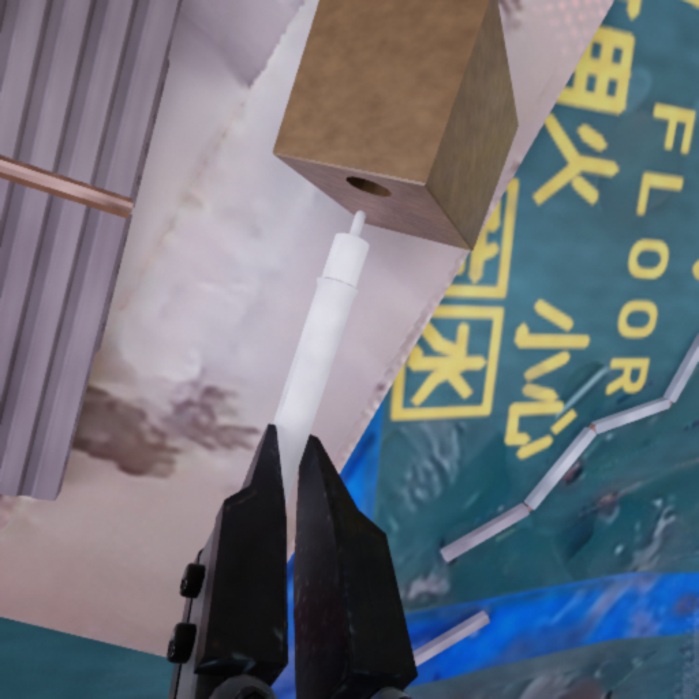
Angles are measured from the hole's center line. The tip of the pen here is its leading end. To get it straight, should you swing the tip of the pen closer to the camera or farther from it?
closer
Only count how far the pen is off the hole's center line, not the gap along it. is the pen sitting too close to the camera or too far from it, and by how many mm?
too far from the camera, 5.0 mm
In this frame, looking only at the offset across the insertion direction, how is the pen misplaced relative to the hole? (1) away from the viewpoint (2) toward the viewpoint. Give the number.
1
